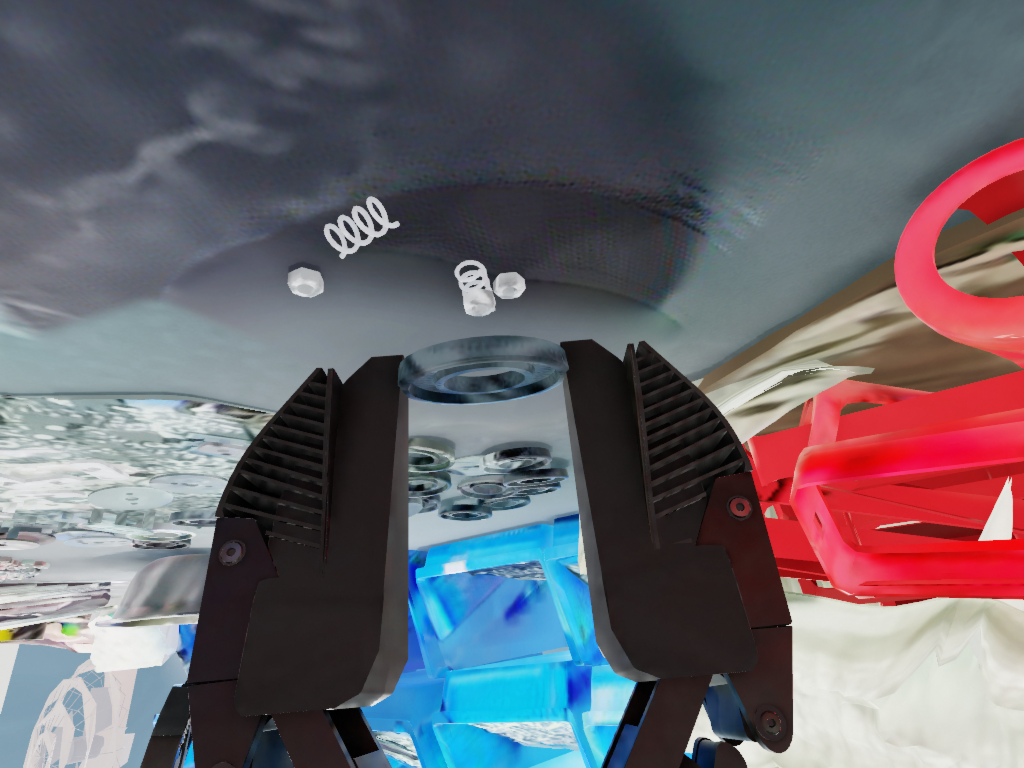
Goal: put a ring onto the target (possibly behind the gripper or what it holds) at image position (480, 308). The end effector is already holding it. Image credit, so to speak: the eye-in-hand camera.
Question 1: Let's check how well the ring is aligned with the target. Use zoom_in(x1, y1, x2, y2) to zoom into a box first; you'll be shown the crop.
zoom_in(350, 210, 630, 490)
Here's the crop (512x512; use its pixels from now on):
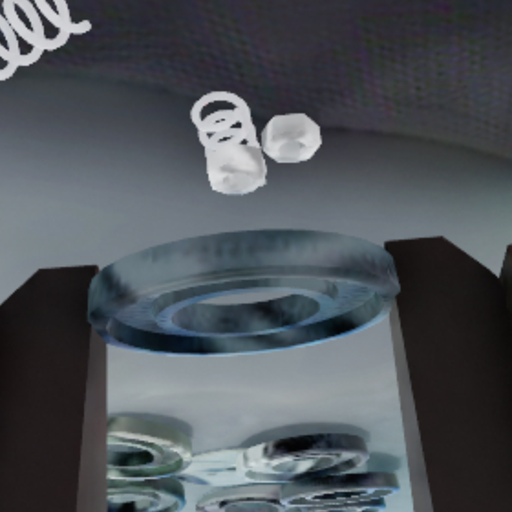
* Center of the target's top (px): [238, 180]
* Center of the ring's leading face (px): [243, 283]
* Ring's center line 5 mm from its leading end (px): [246, 314]
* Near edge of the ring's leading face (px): [239, 230]
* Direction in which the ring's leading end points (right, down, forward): [-0.10, -0.96, 0.25]
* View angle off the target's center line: 57 deg
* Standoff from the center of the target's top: 20.3 mm
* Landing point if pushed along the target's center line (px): [234, 173]
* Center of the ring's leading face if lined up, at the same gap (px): [247, 289]

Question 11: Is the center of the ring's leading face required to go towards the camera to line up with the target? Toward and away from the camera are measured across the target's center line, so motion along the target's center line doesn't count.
No

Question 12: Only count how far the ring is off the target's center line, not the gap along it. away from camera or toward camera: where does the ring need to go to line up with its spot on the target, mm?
away from camera, 2.4 mm

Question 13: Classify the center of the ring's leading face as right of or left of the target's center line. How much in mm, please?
0.5 mm left

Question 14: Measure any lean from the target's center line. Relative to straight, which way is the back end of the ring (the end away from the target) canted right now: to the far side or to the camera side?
Far side

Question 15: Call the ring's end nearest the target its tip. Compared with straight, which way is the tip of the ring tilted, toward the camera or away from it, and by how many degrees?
Toward the camera, 10°

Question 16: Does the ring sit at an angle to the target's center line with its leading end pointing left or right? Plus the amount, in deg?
1 deg left

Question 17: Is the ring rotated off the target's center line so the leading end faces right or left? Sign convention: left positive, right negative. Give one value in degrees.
+1
